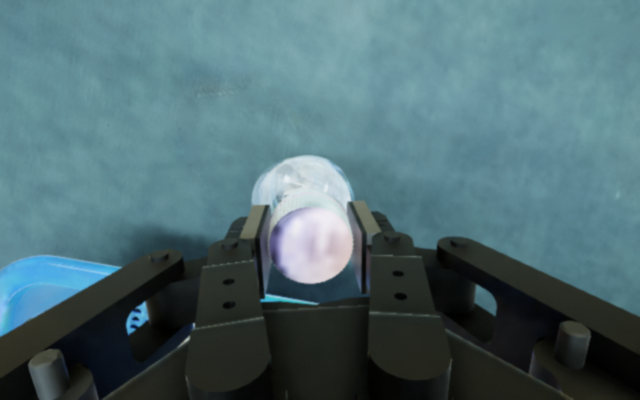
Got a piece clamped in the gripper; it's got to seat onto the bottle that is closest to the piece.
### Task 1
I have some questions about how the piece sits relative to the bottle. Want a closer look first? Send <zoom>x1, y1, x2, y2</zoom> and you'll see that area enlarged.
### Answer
<zoom>240, 150, 370, 280</zoom>
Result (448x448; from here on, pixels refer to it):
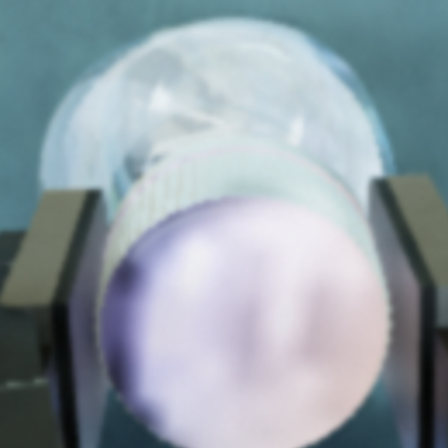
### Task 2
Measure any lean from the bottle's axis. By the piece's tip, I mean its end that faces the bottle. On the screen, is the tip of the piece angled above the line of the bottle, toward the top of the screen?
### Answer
Yes
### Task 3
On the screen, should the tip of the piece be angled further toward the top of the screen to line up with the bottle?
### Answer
No
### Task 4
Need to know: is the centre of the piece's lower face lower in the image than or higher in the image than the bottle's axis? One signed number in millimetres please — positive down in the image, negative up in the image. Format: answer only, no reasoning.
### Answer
1.8
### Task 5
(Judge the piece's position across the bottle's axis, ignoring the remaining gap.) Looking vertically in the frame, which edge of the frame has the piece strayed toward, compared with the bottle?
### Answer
The bottom edge
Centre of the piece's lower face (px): x=240, y=263
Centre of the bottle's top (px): x=217, y=244
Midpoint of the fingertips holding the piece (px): x=240, y=278
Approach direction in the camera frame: [-0.03, -0.12, 0.99]
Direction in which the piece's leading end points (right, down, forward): [-0.05, -0.30, 0.95]
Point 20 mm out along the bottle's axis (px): x=214, y=277
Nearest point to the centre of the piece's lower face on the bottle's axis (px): x=216, y=249
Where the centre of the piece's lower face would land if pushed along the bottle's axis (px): x=240, y=258
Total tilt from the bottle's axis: 10°
